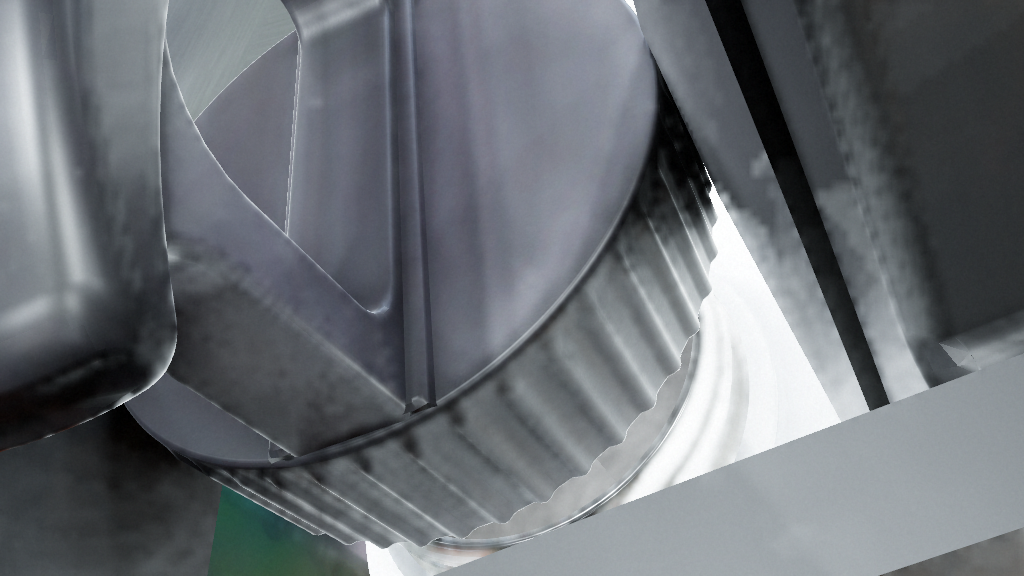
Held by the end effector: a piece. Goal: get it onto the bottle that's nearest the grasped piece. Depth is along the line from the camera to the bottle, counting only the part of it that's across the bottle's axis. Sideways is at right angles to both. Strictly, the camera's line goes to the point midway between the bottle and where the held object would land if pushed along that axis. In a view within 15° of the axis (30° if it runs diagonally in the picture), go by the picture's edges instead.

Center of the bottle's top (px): (509, 358)
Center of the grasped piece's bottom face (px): (451, 284)
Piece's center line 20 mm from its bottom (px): (365, 185)
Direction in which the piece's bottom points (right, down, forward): [0.43, 0.54, 0.72]
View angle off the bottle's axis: 42 degrees
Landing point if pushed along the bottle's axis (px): (523, 371)
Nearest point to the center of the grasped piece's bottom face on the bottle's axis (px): (437, 270)
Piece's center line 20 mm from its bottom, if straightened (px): (365, 181)

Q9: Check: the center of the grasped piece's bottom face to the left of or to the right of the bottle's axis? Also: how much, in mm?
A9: 0.3 mm right

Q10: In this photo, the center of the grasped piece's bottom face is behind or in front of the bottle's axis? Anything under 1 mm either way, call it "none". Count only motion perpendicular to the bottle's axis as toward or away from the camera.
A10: In front

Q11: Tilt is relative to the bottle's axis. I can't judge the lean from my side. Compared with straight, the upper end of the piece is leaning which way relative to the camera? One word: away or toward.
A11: toward

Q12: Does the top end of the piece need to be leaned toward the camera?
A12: No
